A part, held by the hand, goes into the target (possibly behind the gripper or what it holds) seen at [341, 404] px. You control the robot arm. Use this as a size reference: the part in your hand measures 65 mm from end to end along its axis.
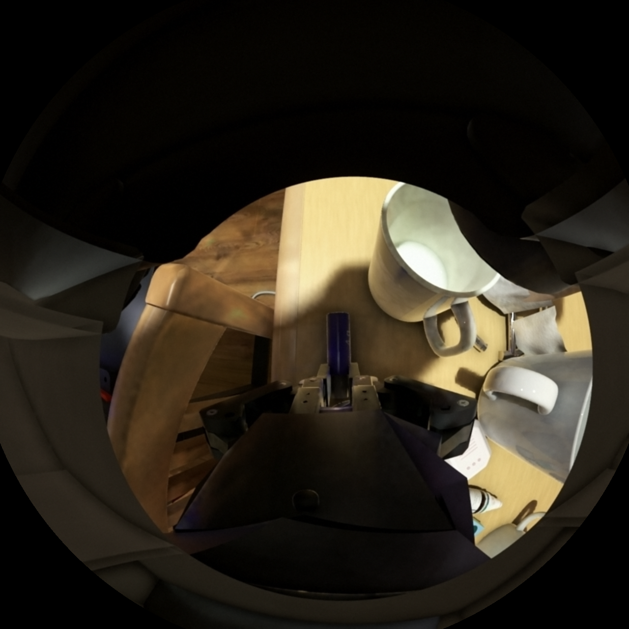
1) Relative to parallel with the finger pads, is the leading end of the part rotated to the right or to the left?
Left
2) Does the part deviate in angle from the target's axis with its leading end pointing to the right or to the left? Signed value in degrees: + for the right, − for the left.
-21
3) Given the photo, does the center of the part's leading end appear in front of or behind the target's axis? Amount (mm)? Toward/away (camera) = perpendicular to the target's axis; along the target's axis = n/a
Hard to tell from this view: probably between 14.0 mm in front and 4.0 mm behind. A closer look or another angle would help.
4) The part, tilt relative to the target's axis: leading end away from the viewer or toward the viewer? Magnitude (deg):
Away, 1°
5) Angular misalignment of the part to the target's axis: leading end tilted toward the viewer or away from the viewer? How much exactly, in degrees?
Away, 1°
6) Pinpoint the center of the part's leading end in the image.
(339,397)
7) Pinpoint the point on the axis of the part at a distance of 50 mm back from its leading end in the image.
(338,333)
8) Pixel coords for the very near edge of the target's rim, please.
(341,406)
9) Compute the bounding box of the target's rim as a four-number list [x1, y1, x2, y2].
[332, 400, 349, 408]
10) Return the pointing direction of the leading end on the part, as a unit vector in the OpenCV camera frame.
[0.01, 0.98, -0.19]
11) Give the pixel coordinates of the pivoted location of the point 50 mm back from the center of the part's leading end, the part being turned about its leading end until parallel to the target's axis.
(316,337)
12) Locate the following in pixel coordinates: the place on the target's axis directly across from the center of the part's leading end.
(337,396)
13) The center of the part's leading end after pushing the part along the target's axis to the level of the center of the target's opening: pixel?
(343,405)
